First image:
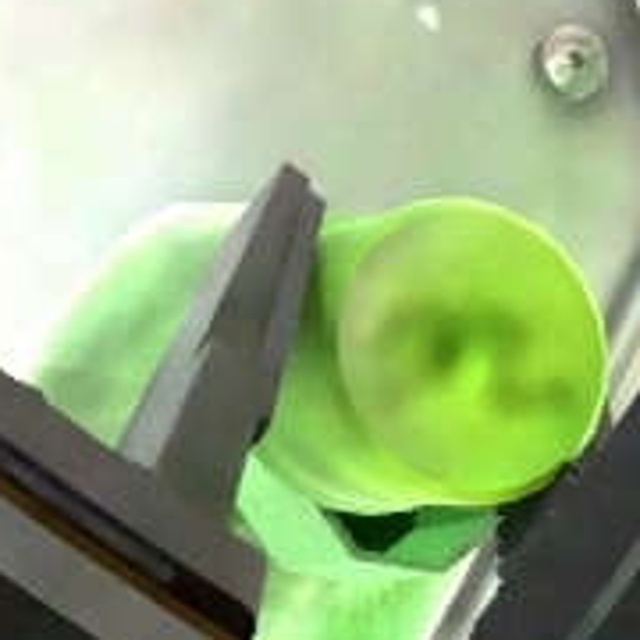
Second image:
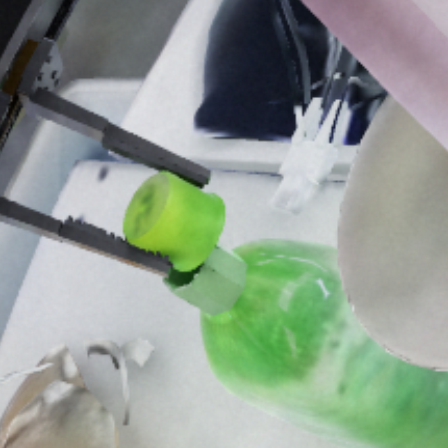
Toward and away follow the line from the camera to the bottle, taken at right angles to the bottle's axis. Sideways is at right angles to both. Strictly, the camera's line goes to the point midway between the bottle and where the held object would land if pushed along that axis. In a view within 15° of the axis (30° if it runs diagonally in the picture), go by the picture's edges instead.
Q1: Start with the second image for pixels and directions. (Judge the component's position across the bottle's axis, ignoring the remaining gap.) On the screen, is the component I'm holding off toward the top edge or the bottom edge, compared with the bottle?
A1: top

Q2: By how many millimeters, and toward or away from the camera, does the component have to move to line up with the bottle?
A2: 2 mm away from the camera.

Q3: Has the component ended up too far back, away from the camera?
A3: No
